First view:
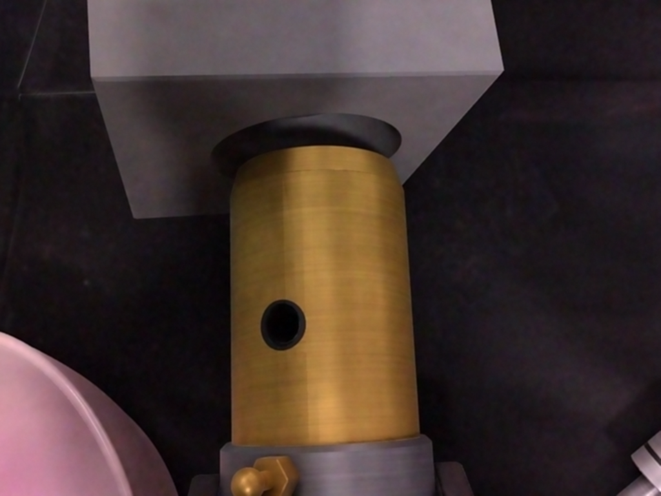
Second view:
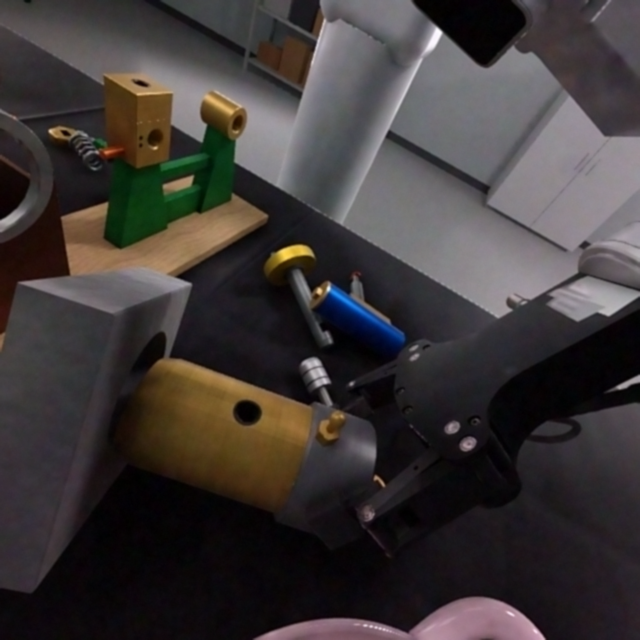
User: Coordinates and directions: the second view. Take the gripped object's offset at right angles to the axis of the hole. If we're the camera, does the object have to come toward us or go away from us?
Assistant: toward us

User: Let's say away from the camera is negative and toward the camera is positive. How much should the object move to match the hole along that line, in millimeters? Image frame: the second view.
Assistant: +8.4 mm

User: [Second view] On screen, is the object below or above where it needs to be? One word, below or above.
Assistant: below

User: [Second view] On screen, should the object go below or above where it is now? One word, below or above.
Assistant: above

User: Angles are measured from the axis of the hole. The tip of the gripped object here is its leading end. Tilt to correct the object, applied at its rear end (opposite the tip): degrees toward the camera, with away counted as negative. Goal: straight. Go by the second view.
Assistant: -3°

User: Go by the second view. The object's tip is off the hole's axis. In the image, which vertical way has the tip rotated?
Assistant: Up

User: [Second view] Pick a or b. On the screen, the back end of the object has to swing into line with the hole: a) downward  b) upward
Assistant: b

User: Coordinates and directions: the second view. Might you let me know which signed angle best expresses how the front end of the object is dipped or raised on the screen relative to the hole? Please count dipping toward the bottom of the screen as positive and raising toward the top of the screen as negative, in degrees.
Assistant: -3°
